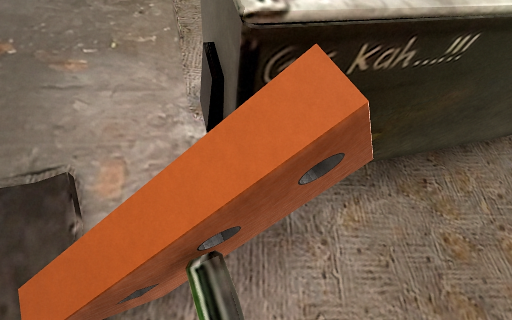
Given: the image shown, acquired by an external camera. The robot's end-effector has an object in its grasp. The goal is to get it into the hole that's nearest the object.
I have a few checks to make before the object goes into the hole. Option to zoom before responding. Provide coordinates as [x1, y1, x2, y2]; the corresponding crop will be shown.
[110, 170, 260, 320]
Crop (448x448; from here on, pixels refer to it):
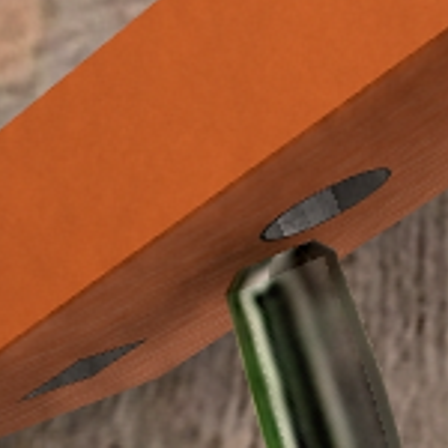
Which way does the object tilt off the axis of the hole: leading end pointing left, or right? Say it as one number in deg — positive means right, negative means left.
+5.0
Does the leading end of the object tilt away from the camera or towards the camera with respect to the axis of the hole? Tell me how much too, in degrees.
towards, 10.9 degrees
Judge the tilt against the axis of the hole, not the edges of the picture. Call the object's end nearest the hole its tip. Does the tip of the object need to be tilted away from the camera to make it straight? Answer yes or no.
yes
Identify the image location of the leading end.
[275, 254]
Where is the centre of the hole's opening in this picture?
[327, 205]
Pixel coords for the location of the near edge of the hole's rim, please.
[324, 190]
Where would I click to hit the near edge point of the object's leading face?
[273, 256]
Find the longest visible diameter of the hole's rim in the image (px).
137 px
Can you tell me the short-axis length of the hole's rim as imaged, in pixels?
27 px
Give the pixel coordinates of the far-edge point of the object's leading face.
[277, 253]
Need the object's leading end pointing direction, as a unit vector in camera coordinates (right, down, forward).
[-0.37, -0.90, 0.24]
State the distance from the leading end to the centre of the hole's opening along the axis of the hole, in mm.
3 mm
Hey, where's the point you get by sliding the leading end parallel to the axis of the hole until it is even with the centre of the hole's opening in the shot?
[267, 236]
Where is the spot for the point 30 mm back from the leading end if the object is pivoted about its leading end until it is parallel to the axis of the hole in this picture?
[349, 433]
